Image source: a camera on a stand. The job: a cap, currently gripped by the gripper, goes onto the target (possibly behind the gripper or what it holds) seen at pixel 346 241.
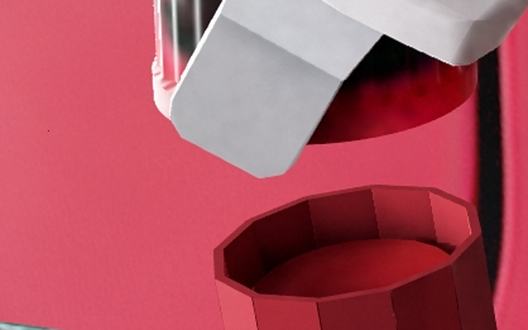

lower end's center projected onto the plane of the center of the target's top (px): [342, 237]
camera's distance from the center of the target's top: 47.6 cm
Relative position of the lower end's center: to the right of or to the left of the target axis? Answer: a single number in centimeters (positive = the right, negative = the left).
-0.04
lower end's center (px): [315, 85]
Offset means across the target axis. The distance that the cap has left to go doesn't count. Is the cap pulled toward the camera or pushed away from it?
pushed
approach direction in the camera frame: [0.16, 0.92, 0.34]
